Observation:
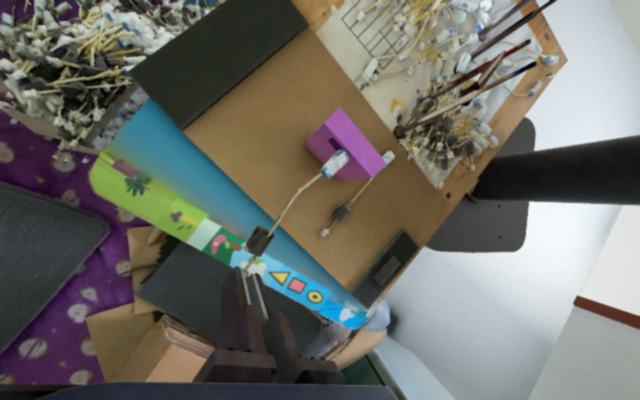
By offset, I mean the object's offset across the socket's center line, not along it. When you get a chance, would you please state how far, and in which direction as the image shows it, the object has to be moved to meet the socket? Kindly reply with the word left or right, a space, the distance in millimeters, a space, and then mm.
left 11.1 mm

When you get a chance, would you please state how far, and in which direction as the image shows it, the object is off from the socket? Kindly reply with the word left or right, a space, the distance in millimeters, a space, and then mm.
right 11.1 mm
